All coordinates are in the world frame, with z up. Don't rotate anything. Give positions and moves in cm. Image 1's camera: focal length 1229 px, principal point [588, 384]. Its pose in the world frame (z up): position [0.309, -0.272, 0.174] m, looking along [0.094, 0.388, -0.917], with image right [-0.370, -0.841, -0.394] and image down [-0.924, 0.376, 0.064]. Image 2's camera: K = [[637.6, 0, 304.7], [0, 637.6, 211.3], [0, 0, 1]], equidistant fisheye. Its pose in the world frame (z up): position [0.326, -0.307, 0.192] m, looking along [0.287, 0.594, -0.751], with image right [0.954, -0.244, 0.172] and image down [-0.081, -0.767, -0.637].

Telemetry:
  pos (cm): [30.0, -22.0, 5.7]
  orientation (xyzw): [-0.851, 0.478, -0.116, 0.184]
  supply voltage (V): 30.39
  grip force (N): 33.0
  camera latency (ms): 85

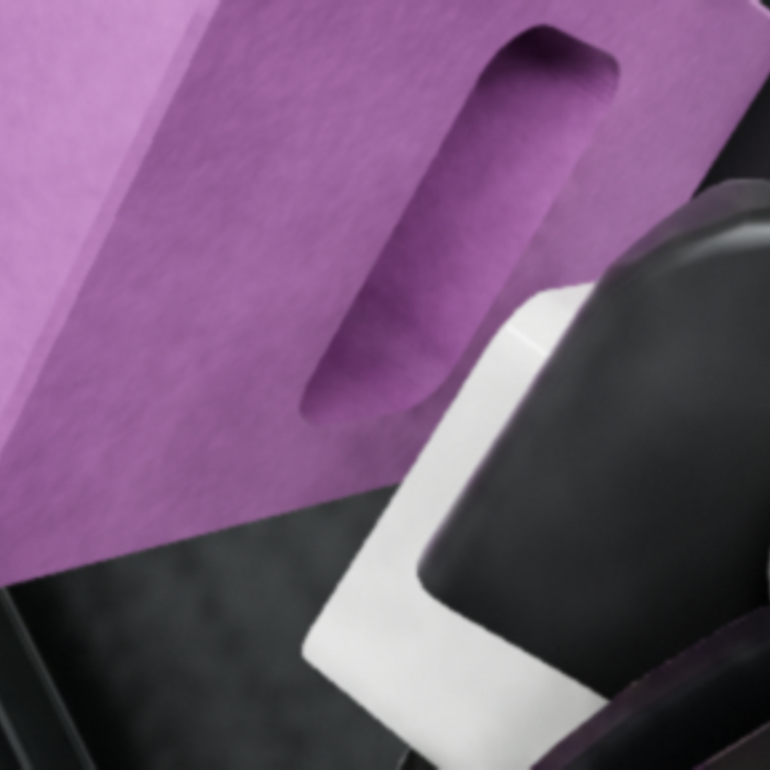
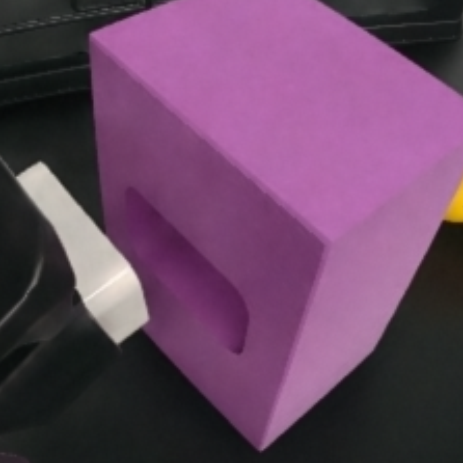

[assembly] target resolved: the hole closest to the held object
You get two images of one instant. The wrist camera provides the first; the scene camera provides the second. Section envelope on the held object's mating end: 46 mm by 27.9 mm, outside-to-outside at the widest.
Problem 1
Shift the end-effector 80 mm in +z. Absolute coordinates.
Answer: [30.0, -22.0, 13.7]
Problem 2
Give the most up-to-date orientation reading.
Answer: [-0.851, 0.478, -0.116, 0.184]
